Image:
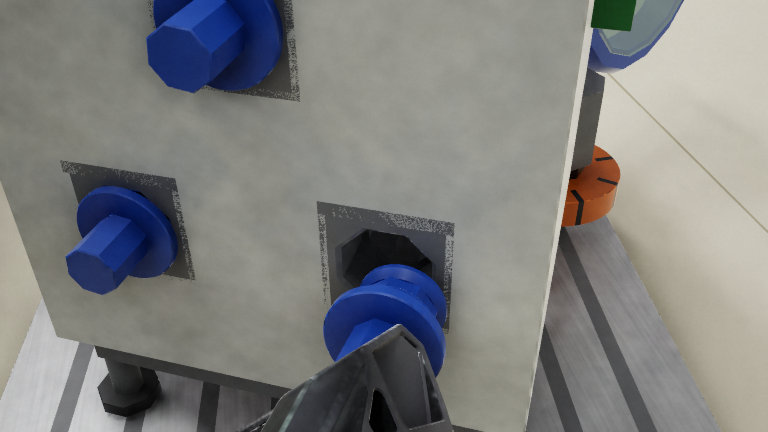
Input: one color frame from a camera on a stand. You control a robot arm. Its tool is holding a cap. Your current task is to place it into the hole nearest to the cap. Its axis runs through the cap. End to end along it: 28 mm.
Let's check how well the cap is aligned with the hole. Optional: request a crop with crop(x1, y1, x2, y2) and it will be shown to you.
crop(270, 110, 530, 370)
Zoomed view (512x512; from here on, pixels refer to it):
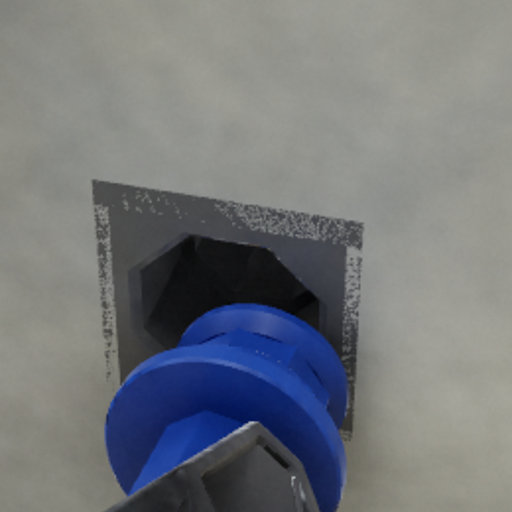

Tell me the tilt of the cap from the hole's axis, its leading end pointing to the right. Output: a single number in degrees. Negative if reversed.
3

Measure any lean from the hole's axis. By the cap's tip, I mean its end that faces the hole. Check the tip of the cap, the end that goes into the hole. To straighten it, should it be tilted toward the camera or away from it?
Toward the camera

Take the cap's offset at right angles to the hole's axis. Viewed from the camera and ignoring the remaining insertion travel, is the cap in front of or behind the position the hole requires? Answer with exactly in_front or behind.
behind

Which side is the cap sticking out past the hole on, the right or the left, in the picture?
right

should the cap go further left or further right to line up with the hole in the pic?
further left

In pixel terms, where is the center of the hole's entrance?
[226, 320]

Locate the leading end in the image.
[266, 369]

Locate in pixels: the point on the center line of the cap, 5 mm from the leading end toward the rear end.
[252, 398]

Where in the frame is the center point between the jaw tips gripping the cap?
[210, 497]

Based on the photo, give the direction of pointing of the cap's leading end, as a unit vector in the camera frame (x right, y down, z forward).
[0.30, -0.47, 0.83]

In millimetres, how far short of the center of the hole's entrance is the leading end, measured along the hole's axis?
2.5 mm

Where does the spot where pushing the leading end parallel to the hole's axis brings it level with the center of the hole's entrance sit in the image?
[273, 353]
